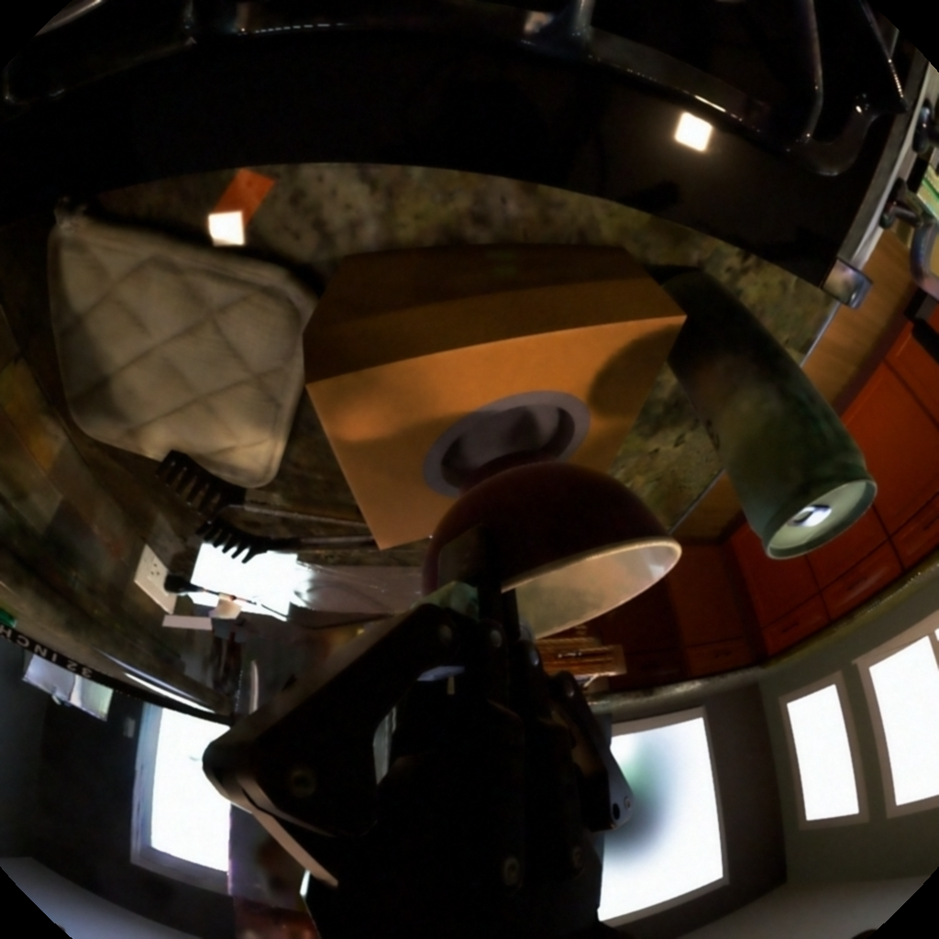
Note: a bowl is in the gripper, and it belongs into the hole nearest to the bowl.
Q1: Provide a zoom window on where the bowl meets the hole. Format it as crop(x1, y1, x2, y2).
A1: crop(290, 360, 640, 710)
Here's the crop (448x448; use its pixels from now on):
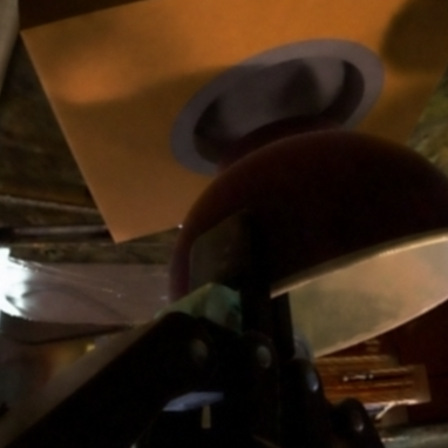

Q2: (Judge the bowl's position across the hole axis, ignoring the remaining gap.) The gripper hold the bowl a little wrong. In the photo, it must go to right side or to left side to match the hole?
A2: Right side

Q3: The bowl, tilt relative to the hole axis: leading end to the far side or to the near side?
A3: far side

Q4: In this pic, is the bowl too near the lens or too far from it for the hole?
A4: Too far

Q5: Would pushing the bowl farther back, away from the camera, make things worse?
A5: Yes

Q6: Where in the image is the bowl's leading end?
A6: (281, 158)

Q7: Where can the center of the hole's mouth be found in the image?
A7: (281, 117)

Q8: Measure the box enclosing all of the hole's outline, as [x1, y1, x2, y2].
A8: [192, 56, 364, 167]

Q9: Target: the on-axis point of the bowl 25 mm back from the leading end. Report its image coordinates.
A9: (303, 216)

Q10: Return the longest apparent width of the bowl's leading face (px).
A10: 138

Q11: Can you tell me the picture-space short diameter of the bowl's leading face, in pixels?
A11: 69

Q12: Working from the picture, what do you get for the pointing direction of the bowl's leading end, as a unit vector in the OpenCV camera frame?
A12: [-0.26, -0.79, 0.55]

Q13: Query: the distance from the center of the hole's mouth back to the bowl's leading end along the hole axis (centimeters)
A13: 1.41

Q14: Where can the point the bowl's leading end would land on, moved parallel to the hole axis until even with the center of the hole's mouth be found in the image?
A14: (269, 128)

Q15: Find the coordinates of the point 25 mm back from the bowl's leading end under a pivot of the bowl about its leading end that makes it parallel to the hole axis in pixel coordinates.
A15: (305, 217)

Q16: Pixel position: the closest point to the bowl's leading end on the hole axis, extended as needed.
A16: (294, 148)
